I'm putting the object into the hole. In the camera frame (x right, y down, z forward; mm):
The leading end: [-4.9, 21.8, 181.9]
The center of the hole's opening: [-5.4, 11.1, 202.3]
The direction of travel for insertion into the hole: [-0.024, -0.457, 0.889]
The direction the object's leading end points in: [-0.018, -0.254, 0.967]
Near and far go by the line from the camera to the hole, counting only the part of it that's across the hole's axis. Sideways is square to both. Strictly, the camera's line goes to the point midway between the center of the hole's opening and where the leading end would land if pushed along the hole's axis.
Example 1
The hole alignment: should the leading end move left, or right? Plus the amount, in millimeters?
0.0 mm
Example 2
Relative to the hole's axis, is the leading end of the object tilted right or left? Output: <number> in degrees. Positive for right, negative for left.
0.5
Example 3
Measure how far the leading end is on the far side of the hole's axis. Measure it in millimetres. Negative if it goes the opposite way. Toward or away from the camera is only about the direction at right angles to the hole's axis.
0.2
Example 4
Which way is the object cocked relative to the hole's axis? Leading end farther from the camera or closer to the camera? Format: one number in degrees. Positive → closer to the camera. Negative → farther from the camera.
-12.5
